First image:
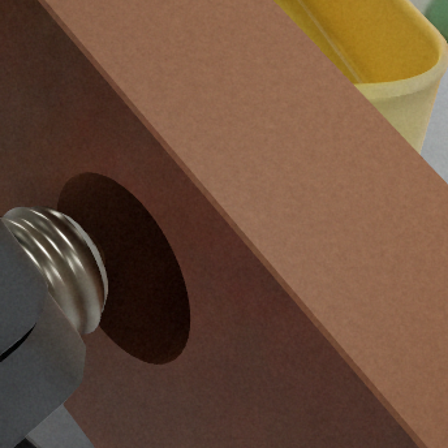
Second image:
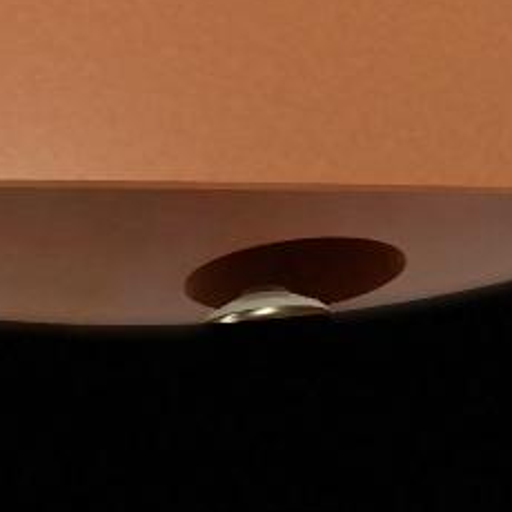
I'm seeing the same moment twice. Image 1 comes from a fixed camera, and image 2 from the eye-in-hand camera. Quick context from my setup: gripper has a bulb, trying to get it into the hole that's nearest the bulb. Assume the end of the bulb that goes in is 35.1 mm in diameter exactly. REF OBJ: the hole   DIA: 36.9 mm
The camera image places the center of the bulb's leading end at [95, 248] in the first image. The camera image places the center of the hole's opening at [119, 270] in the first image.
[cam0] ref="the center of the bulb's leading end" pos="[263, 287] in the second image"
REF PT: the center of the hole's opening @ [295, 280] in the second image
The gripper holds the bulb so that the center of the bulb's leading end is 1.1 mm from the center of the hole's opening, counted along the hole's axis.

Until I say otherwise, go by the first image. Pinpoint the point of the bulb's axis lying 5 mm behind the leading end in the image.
[70, 261]
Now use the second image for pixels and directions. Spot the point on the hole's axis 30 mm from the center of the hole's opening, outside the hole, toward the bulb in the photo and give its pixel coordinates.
[318, 463]
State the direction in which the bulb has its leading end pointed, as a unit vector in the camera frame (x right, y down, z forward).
[-0.11, -0.92, 0.38]
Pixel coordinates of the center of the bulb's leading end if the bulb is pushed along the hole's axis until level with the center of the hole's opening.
[262, 281]
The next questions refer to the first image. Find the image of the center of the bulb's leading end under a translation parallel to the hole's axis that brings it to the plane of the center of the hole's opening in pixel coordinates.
[101, 246]
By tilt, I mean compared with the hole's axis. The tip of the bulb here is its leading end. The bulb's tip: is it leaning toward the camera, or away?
toward
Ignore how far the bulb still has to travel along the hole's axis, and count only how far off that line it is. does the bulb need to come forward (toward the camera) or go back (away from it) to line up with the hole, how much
forward, 2 mm
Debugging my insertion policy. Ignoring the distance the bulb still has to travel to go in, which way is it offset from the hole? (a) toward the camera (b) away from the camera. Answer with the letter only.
b
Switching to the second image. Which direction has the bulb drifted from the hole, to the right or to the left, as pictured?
It has drifted to the left.
